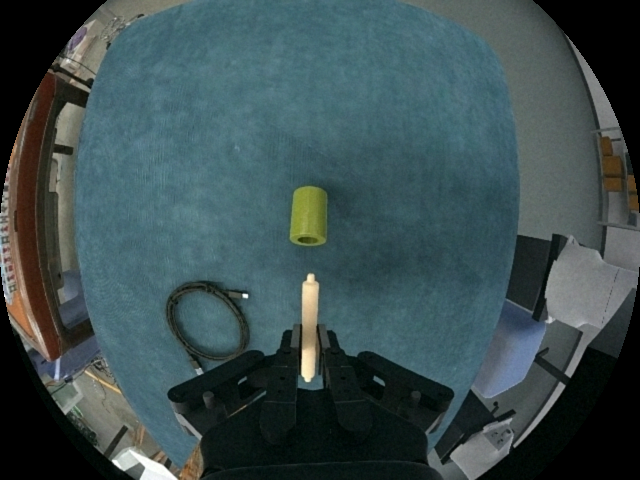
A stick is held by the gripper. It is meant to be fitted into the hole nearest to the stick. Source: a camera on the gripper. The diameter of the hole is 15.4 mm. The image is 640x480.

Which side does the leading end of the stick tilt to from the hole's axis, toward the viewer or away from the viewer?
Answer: toward

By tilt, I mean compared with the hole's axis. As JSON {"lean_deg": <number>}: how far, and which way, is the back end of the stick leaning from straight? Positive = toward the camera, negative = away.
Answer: {"lean_deg": -29}

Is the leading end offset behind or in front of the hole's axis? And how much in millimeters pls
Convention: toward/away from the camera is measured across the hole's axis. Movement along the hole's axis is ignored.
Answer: Unclear from this view: somewhere between 10 mm in front and 0 mm. I'd look again from closer, or from another side.
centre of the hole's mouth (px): (308, 240)
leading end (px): (311, 274)
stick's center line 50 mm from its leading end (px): (309, 336)
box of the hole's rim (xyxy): [297, 236, 318, 243]
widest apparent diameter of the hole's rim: 21 px
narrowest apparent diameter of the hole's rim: 7 px
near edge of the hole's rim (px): (308, 236)
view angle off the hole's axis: 71°
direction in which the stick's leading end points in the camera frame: [0.05, -0.98, -0.17]
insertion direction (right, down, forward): [0.03, -0.95, 0.32]
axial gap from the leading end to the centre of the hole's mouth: 26 mm
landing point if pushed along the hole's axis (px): (312, 238)
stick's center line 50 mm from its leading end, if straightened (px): (308, 349)
